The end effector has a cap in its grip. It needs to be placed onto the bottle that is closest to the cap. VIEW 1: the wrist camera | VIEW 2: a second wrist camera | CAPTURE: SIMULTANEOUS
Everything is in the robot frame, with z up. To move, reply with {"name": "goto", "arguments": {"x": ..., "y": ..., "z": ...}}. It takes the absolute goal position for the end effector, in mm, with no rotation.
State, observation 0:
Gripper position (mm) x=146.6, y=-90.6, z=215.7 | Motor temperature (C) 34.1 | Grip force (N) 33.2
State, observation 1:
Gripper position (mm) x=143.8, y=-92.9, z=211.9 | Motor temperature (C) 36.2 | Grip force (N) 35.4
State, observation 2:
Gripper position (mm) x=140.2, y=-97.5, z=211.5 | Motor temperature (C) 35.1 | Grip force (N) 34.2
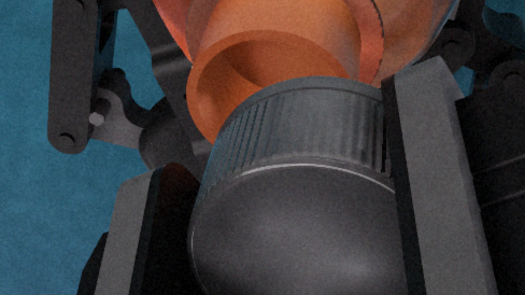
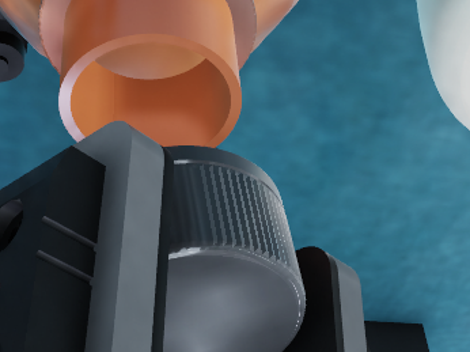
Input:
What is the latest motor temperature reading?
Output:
35.1 C
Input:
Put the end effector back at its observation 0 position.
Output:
{"name": "goto", "arguments": {"x": 146.6, "y": -90.6, "z": 215.7}}
